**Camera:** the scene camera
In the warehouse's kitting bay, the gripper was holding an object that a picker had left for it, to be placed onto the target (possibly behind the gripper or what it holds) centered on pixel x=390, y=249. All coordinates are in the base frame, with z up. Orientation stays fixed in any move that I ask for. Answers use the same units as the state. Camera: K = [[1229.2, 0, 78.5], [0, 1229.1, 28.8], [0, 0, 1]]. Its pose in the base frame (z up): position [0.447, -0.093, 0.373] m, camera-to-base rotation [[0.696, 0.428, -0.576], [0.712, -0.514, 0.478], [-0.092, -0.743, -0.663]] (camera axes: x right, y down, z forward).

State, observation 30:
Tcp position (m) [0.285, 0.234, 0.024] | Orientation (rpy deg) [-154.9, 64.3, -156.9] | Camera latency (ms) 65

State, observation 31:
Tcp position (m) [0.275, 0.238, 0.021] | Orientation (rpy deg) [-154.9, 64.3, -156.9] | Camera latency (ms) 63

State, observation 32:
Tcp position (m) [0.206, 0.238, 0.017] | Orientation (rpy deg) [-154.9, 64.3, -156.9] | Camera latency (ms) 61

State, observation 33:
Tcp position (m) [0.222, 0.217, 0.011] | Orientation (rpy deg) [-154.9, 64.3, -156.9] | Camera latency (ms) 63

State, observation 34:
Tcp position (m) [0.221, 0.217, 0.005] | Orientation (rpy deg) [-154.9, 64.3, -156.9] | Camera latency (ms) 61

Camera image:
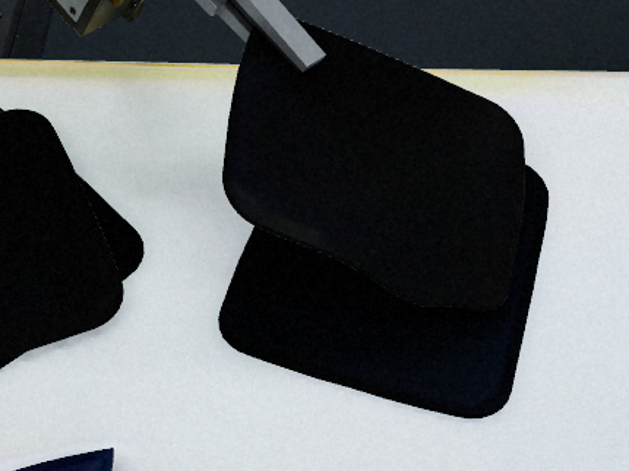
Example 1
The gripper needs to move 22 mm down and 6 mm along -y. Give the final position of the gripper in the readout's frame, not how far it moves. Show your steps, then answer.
Now at [0.221, 0.217, 0.005]
Move by [0.000, -0.006, -0.022]
x: 0.221 + 0.000 = 0.221
y: 0.217 - 0.006 = 0.211
z: 0.005 - 0.022 = -0.017
So: [0.221, 0.211, -0.017]

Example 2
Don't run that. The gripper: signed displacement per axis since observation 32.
[0.015, -0.021, -0.012]

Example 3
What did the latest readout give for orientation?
[-154.9, 64.3, -156.9]

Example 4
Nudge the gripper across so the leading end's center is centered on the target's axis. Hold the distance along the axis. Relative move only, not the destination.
[0.017, -0.011, 0.000]
